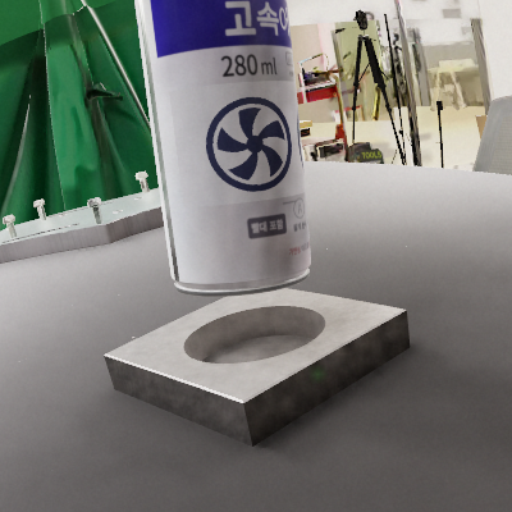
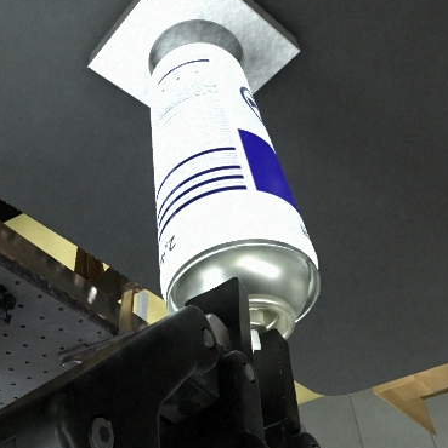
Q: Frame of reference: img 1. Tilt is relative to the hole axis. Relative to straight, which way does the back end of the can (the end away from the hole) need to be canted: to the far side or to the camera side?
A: Camera side
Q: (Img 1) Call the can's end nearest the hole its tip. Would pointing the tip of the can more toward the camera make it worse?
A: Yes
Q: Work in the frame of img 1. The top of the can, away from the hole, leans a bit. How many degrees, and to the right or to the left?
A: 5° to the right
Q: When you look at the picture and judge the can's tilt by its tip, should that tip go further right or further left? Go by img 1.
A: The tip should go further right.
